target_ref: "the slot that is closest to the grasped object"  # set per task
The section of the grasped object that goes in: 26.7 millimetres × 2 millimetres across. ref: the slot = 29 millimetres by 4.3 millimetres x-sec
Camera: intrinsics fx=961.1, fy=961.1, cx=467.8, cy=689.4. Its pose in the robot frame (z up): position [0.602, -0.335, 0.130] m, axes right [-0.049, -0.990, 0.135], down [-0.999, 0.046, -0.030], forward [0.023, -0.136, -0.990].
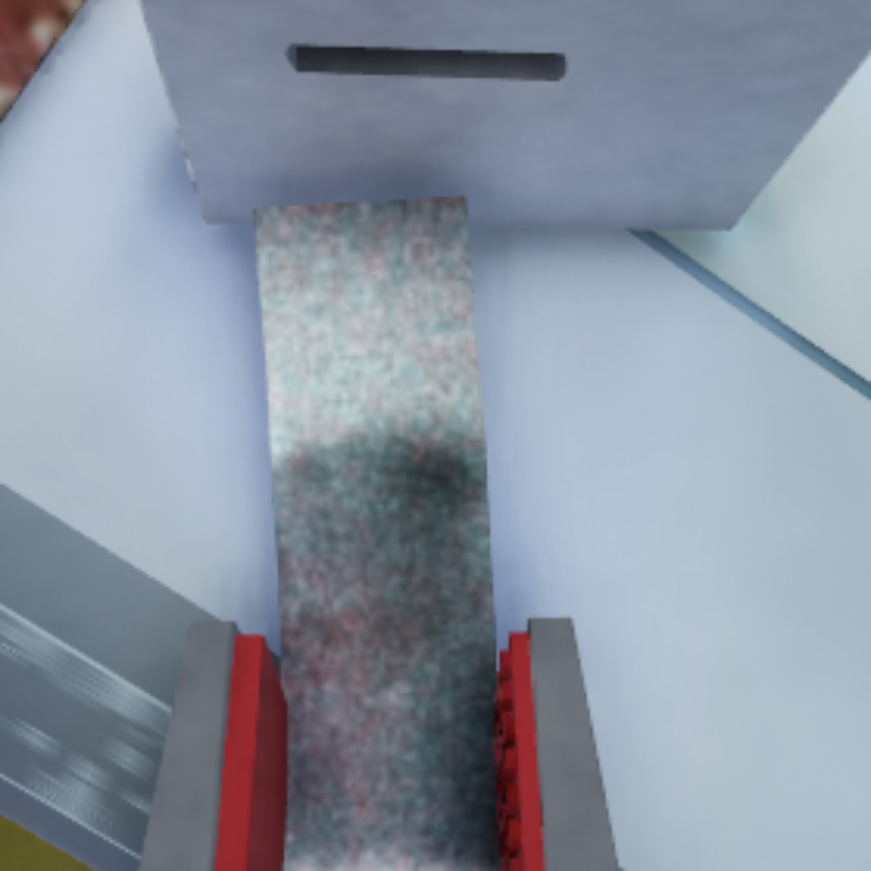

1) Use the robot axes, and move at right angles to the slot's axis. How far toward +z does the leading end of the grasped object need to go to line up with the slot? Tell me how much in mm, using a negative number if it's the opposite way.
+22

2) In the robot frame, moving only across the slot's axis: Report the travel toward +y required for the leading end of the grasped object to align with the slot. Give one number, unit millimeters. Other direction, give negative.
-7

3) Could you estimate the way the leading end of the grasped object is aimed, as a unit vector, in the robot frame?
[1.00, 0.00, 0.00]

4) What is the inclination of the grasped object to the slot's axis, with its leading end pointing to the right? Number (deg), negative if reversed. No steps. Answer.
+0.1

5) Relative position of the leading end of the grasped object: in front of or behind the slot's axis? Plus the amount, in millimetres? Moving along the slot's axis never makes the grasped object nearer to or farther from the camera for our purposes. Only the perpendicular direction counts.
behind, 21 mm

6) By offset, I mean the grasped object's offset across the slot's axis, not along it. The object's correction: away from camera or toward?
Toward the camera.

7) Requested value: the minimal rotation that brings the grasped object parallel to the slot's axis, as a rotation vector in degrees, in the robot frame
[0, 0, 0]

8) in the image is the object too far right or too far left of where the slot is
too far left

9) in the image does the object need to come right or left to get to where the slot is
right

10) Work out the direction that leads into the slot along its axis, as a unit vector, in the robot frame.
[1.00, 0.00, 0.00]

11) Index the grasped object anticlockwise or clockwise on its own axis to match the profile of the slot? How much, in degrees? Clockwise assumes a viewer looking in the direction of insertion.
clockwise, 5.9°

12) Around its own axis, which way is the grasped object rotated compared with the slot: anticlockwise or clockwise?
anticlockwise

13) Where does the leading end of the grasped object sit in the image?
(360, 201)

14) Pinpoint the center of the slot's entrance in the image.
(429, 63)

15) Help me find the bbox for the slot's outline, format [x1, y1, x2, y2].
[285, 45, 566, 80]

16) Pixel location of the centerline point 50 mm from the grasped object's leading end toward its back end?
(378, 604)

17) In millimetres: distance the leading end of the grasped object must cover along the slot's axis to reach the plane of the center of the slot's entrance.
3 mm

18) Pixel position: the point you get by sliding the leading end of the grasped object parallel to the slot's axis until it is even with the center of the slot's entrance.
(358, 179)

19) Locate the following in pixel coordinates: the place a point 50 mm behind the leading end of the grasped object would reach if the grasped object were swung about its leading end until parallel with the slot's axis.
(379, 604)
